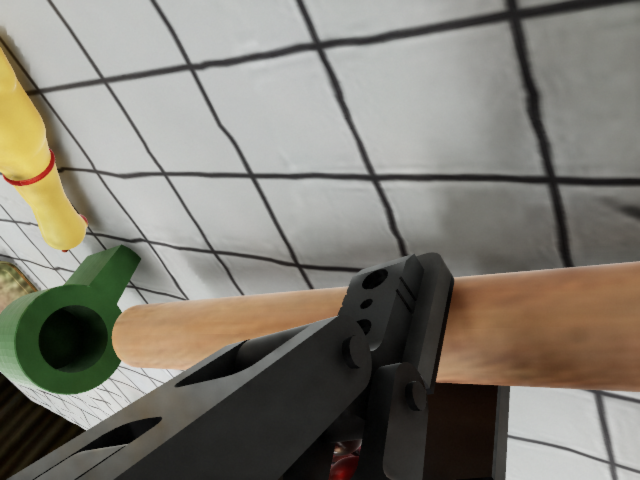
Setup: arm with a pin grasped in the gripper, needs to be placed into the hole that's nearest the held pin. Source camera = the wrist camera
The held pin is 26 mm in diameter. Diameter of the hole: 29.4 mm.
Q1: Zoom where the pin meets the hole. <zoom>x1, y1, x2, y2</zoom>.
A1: <zoom>0, 170, 280, 450</zoom>
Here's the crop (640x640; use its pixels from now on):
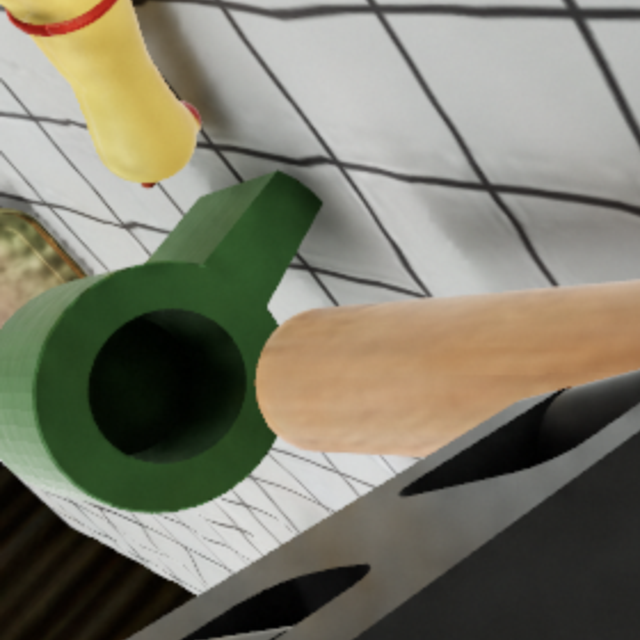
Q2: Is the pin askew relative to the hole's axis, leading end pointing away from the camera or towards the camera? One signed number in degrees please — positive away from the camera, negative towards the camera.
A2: -7
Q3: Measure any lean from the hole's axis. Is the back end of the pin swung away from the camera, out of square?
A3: Yes
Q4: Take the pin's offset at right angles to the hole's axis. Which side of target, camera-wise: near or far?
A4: Far.
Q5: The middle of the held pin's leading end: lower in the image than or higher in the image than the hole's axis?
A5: Higher
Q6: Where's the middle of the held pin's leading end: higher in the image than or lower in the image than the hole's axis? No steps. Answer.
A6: Higher
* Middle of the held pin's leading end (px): [320, 379]
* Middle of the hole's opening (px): [170, 385]
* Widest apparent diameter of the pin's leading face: 144 px
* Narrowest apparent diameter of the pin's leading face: 129 px
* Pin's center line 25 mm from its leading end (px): [392, 377]
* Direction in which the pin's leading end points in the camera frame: [-0.71, 0.12, 0.70]
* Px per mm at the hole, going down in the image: 5.3
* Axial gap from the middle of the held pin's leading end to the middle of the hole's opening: 31.1 mm
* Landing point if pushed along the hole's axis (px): [259, 380]
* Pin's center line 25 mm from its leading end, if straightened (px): [377, 378]
